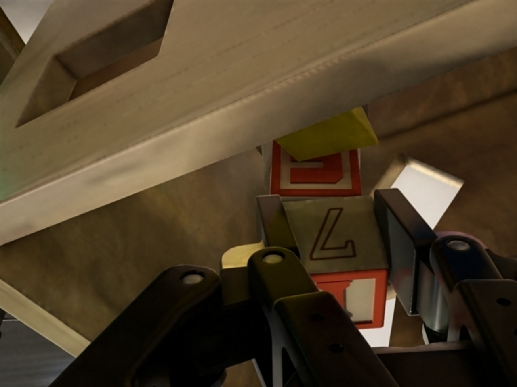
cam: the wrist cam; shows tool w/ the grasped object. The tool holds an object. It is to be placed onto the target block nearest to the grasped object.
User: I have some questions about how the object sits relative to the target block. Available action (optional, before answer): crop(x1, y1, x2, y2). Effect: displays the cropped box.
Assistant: crop(210, 140, 410, 340)
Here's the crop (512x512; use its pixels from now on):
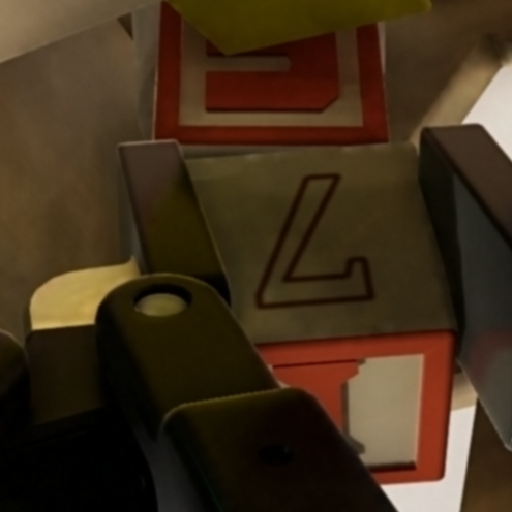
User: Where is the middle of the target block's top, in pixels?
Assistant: (268, 222)
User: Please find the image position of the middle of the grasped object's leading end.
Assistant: (295, 228)
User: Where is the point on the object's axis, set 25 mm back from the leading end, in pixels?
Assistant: (317, 385)
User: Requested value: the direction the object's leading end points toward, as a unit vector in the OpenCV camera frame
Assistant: [-0.02, -0.69, 0.72]
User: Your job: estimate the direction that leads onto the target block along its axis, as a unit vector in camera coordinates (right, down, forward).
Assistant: [0.05, -0.72, 0.70]
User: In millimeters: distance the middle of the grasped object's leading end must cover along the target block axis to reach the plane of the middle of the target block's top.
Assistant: 3.0 mm
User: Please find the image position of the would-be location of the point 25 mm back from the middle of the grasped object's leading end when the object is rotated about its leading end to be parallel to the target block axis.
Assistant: (301, 389)
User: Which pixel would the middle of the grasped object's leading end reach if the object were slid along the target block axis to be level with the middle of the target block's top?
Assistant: (294, 211)
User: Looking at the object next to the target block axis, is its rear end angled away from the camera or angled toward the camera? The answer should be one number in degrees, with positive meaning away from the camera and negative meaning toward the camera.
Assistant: -1.4
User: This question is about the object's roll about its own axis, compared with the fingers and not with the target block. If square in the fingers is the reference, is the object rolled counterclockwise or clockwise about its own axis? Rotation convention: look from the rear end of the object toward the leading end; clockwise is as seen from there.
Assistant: Counterclockwise
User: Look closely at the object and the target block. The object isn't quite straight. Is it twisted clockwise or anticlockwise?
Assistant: anticlockwise
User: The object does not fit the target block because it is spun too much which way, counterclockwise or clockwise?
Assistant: counterclockwise
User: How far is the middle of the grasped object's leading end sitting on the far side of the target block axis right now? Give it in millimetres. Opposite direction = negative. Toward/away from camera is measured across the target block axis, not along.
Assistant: -2.1
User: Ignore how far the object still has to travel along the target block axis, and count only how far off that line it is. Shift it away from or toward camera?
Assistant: Away
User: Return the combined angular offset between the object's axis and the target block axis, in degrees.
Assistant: 4.5°
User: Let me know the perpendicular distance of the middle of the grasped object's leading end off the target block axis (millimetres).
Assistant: 4.1 mm
